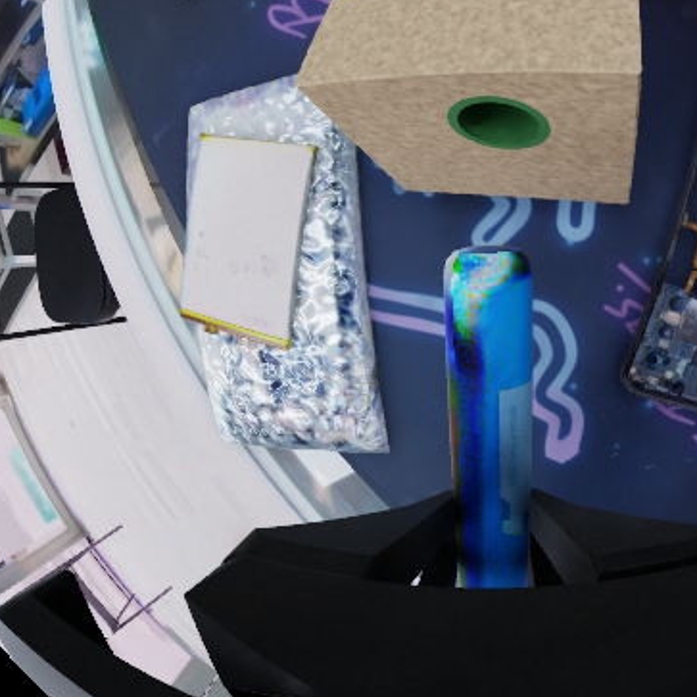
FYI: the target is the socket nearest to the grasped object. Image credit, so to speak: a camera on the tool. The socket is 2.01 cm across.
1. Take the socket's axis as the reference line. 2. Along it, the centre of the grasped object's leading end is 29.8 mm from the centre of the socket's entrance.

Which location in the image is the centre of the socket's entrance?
(498, 125)
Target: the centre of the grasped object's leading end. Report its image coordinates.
(487, 246)
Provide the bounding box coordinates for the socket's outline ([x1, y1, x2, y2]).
[457, 102, 540, 145]
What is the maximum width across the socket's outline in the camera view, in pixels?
84
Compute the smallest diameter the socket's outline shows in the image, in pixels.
41
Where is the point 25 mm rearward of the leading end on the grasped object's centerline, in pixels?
(489, 357)
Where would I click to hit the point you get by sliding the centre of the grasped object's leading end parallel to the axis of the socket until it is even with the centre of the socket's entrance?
(507, 126)
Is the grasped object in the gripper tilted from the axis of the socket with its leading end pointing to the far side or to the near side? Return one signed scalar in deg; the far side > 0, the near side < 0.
-17
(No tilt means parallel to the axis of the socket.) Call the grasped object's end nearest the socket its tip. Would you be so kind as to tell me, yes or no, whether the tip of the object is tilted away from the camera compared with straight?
No
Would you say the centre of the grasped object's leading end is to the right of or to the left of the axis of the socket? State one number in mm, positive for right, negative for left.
2.1
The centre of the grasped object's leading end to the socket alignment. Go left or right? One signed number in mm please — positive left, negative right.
2.1
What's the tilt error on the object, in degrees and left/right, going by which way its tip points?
11° left
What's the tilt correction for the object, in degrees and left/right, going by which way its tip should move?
11° right
